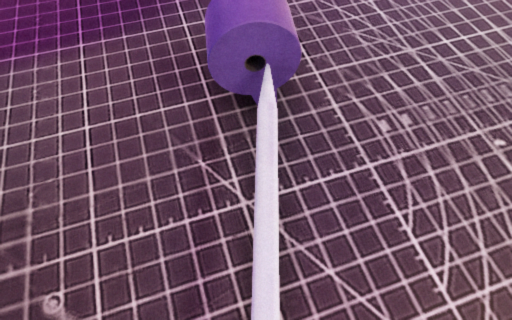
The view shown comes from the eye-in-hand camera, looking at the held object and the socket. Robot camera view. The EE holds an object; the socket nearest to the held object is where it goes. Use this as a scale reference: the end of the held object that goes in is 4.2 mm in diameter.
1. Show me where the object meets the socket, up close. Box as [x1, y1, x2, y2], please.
[220, 50, 320, 150]
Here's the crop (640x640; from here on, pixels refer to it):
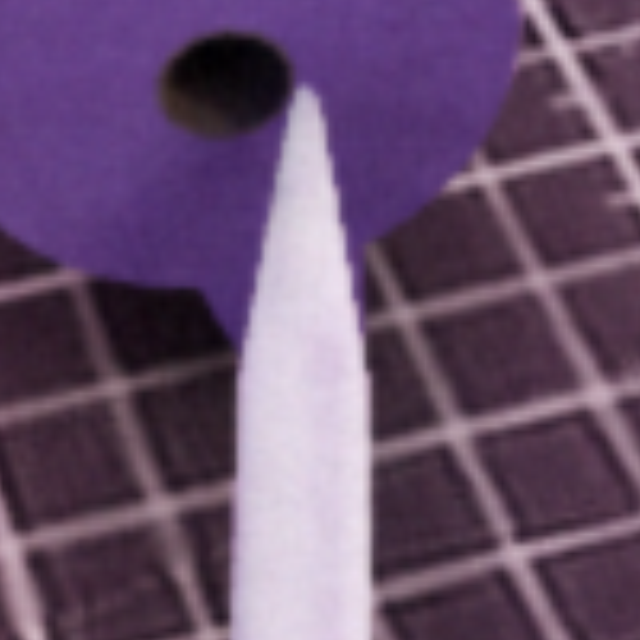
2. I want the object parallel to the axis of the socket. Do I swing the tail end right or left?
right
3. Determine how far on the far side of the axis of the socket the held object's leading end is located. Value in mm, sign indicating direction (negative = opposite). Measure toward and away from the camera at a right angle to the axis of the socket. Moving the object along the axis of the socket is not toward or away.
0.9
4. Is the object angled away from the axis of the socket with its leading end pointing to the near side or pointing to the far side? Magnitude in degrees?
2° to the near side
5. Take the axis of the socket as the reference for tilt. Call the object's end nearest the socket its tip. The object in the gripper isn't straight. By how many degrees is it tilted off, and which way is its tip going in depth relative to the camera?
2°, tip toward the camera
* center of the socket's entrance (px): [225, 85]
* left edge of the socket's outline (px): [162, 99]
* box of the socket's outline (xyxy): [163, 34, 288, 134]
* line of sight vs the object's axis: 46°
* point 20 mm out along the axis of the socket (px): [279, 383]
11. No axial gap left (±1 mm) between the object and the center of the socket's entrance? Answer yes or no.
yes
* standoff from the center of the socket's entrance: 0.8 mm
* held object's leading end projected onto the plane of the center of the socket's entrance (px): [303, 82]
